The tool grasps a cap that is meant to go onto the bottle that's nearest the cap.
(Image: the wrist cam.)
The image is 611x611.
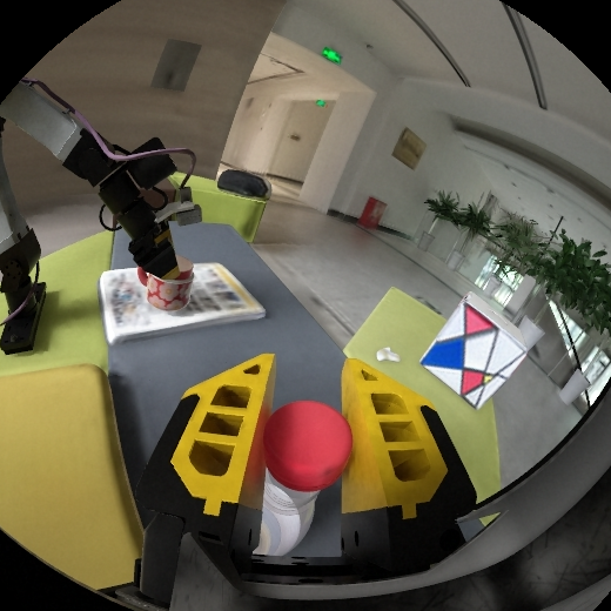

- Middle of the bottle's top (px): (295, 474)
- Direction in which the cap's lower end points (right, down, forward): [-0.08, 0.80, 0.59]
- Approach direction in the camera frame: [-0.34, 0.75, 0.57]
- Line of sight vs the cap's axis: 30°
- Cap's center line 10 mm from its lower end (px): (307, 442)
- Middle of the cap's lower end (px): (305, 455)
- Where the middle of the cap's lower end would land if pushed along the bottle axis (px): (289, 477)
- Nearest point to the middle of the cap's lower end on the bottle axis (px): (312, 452)
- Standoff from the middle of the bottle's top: 23 mm

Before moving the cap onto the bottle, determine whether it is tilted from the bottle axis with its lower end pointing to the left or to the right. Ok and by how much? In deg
15° right

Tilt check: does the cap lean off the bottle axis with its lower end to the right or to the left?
Right

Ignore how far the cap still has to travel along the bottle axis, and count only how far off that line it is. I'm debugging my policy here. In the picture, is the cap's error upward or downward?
Downward
